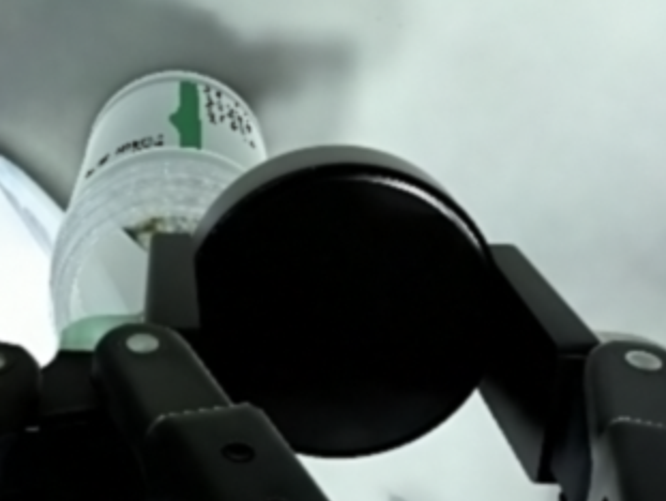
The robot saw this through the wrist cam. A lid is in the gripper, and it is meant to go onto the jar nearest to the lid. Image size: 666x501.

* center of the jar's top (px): (172, 315)
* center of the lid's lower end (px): (329, 288)
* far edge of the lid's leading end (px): (347, 421)
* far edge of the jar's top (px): (191, 420)
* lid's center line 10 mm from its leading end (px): (338, 312)
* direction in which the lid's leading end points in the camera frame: [0.05, -0.27, 0.96]
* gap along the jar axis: 6.5 mm
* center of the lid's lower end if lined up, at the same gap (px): (171, 331)
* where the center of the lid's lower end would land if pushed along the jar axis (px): (324, 273)
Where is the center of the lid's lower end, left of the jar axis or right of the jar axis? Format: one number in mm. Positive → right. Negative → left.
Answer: 27.5
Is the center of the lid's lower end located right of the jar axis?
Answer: yes
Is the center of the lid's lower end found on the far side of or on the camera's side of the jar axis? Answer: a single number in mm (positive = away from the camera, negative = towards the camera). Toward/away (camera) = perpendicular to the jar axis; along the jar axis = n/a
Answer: -3.9
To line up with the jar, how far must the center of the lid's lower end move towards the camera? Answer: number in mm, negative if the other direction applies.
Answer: -3.9
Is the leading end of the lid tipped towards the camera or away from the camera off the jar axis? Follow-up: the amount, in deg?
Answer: away, 2.9°
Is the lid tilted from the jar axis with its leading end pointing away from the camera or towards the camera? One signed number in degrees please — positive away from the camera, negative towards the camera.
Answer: 2.9
